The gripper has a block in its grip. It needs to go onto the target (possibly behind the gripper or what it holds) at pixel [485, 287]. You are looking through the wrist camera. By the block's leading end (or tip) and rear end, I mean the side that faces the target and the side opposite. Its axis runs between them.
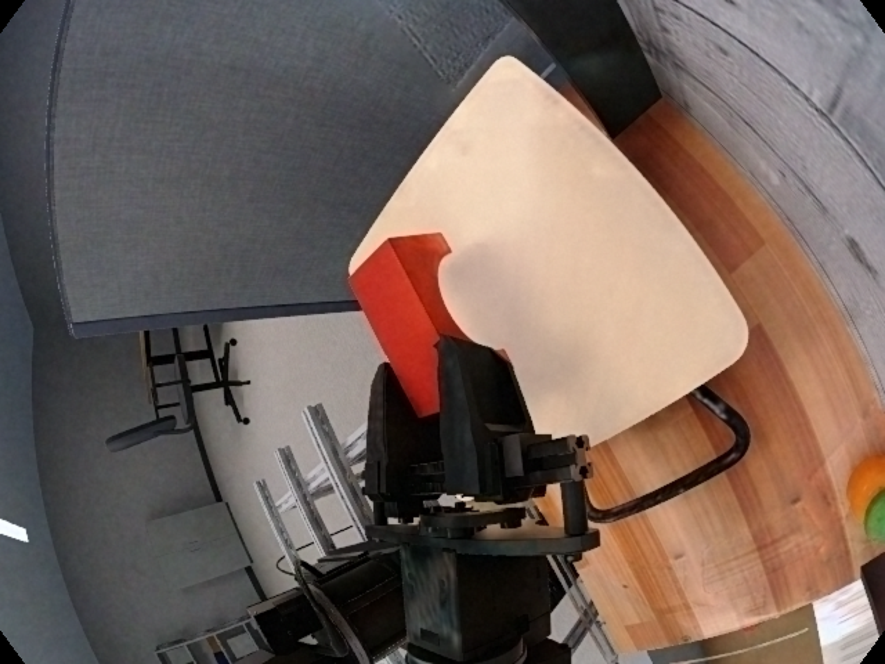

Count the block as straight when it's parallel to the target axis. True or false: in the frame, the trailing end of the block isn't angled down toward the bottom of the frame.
False
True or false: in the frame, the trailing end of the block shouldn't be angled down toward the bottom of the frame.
True
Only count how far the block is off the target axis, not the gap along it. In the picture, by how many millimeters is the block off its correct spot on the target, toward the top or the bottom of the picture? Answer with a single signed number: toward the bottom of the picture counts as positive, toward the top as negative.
+10.1 mm
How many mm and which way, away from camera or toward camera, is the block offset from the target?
8.6 mm away from the camera.
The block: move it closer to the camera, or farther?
Closer
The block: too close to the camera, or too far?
Too far
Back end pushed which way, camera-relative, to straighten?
Away from the camera.
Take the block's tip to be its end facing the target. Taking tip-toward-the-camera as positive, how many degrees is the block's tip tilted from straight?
-4 degrees
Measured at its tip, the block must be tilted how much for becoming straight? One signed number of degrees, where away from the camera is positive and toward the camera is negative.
-4°
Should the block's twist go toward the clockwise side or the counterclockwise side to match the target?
counterclockwise
